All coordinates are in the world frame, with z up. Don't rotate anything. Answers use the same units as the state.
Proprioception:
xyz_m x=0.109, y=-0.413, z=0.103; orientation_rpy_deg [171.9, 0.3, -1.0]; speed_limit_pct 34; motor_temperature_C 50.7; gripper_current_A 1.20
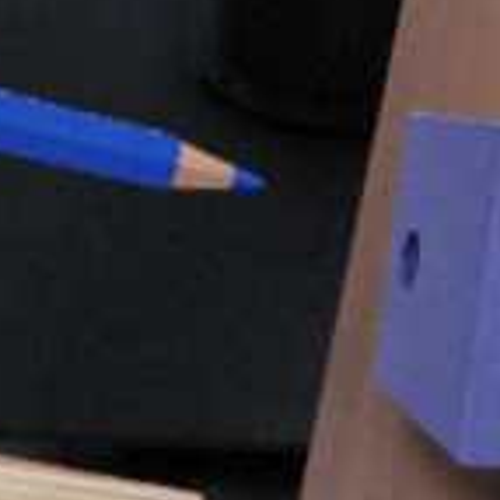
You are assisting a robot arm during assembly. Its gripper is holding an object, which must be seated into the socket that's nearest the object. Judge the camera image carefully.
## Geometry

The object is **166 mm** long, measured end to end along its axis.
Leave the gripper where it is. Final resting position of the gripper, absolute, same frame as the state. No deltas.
x=0.109, y=-0.413, z=0.103
